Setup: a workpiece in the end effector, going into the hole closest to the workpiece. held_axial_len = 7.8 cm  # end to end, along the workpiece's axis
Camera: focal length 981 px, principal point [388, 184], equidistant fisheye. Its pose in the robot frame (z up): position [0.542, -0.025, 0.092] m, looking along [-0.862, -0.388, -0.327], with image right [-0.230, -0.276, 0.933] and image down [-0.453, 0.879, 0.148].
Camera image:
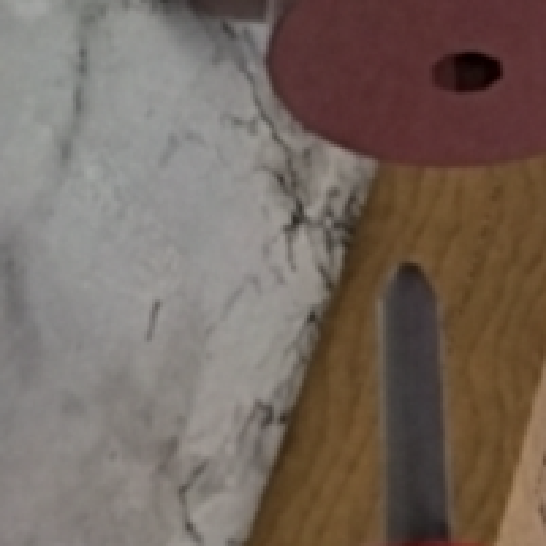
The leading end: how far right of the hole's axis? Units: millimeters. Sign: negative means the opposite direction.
-8.8
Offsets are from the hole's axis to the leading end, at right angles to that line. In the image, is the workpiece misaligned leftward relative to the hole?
Yes
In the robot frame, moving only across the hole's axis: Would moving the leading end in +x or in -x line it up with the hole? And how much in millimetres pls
+x, 0.6 mm
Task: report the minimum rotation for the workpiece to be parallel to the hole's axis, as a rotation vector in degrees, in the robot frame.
[-1, -2, 5]
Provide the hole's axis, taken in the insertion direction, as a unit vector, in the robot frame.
[0.00, -0.95, -0.31]
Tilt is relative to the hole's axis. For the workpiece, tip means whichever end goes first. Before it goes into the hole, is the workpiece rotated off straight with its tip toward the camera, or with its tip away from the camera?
It's rotated with its tip away from the camera.
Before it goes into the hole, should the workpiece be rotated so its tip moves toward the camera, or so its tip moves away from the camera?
It should be rotated so its tip moves toward the camera.
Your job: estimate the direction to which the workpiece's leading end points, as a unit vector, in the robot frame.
[-0.10, -0.94, -0.33]
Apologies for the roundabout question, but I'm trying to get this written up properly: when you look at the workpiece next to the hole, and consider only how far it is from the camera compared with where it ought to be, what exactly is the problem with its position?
It's too far from the camera
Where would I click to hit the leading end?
[407, 266]
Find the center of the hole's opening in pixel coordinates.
[465, 73]
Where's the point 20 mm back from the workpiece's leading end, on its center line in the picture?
[413, 419]
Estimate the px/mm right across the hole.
7.4
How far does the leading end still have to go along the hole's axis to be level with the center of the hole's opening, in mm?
26.8 mm
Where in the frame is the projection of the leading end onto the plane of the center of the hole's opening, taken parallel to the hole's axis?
[401, 85]
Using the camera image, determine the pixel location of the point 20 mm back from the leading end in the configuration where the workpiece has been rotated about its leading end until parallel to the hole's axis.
[413, 424]
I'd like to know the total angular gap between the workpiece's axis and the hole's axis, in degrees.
6°
